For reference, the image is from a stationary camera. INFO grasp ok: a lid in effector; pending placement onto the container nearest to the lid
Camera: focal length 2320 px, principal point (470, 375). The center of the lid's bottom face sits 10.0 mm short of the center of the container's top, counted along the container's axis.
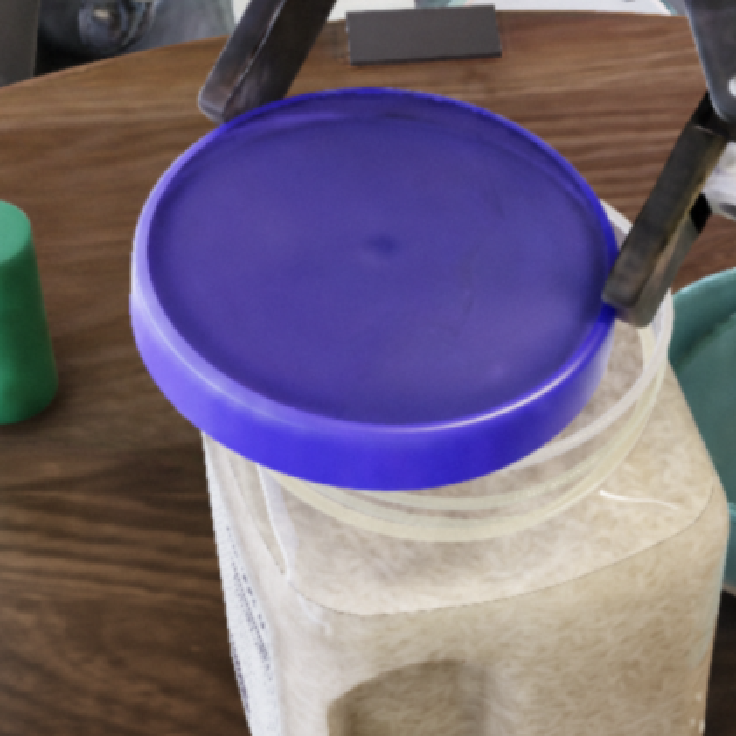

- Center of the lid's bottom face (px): (374, 303)
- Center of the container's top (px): (453, 304)
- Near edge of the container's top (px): (461, 471)
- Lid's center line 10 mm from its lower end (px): (377, 268)
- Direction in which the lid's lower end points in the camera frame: [-0.08, 0.65, 0.75]
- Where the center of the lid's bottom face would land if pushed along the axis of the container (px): (376, 339)
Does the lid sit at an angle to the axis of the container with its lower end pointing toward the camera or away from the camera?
Away
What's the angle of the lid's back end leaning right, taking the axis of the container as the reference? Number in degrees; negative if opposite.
5
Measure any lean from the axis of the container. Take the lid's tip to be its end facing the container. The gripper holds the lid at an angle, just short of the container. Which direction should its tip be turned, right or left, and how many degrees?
Right, 5 degrees
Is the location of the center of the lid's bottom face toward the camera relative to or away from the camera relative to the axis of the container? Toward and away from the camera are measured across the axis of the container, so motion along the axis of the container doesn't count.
Toward
